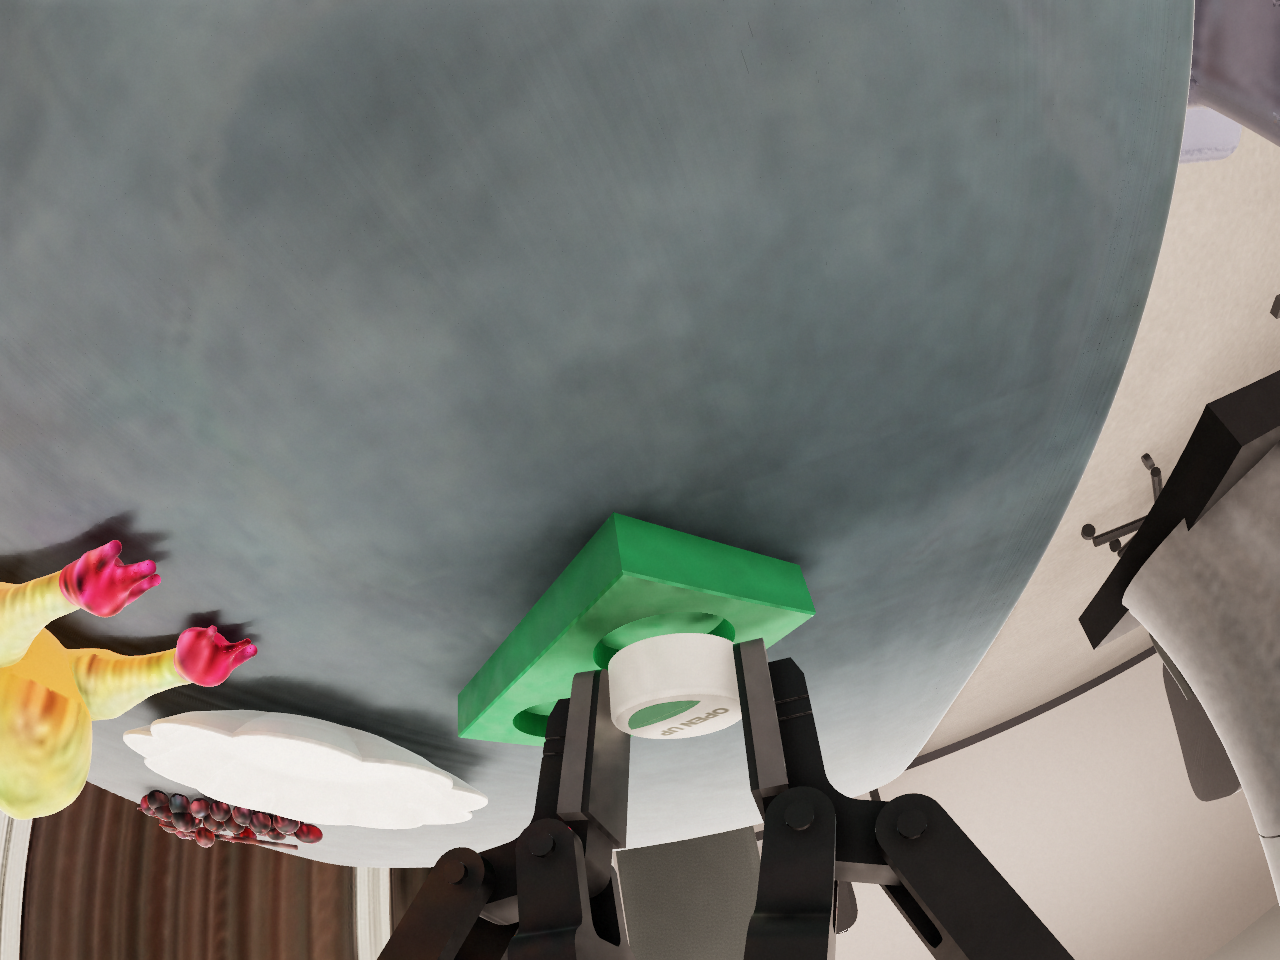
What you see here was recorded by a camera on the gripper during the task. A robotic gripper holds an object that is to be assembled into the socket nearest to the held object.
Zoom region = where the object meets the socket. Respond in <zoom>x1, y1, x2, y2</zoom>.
<zoom>530, 510, 800, 780</zoom>
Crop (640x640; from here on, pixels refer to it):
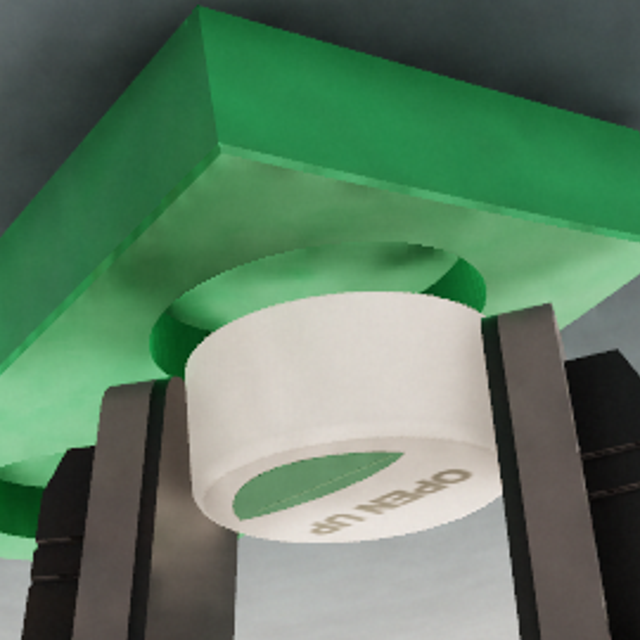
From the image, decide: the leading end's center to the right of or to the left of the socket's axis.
Right
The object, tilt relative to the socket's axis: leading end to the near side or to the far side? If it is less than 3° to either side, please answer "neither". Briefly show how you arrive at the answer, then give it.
If it were straight, the object would be seen about 66° from end-on
It's seen about 65° from end-on
Its tail end leans 66 - 65 = 1° to the near side, so its leading end points to the far side
So: neither
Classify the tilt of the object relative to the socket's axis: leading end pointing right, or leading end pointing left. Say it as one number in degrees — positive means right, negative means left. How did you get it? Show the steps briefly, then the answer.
Leading end at (344,365)
10 mm back along its center line: (354,457)
If it were straight, that would be at (362,457)
The difference has a component of 8.6 px left
At about 10.47 px/mm, that's 8.6 / 10.47 = 0.8 mm
Its tail end leans asin(0.8 / 10) = 5° that way, so its leading end points right
So: 5
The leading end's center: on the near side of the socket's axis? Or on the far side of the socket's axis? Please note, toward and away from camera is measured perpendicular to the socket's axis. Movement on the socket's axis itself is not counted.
Near side
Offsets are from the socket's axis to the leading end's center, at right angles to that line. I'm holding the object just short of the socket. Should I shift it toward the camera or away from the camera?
I should shift it away from the camera.
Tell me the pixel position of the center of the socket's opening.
(319,328)
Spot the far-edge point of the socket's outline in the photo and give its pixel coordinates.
(332,392)
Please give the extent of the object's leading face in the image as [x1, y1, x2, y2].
[185, 290, 502, 426]
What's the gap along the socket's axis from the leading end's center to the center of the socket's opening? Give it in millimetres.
8.9 mm
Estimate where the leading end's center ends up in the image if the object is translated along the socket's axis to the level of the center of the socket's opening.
(329,287)
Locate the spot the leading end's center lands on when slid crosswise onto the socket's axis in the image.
(333,402)
